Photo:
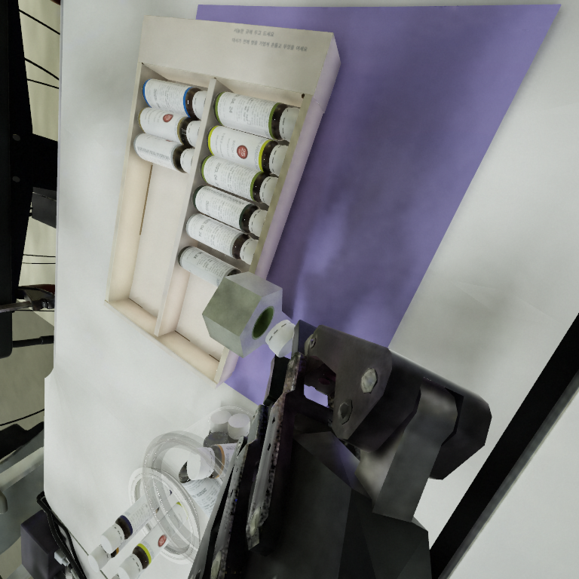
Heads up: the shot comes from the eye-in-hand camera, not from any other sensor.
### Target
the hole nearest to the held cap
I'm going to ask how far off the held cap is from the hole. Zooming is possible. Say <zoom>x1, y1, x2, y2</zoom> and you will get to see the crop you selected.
<zoom>230, 270, 330, 370</zoom>
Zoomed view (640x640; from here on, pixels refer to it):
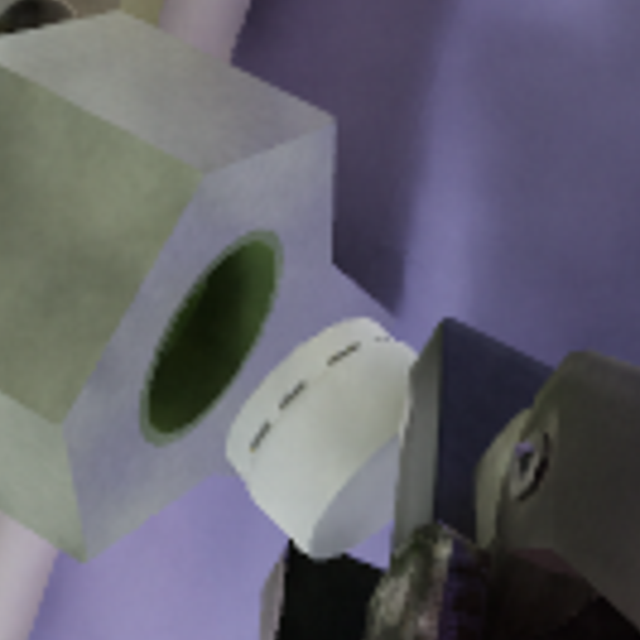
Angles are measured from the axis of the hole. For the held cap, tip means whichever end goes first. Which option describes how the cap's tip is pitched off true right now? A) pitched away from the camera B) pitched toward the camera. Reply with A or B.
A
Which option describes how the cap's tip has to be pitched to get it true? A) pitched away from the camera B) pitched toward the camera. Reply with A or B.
B
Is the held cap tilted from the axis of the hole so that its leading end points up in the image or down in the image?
Up
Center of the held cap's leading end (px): (303, 392)
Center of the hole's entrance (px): (214, 337)
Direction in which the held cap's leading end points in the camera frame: [-0.66, -0.61, 0.43]
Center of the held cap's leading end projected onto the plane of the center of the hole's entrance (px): (213, 340)
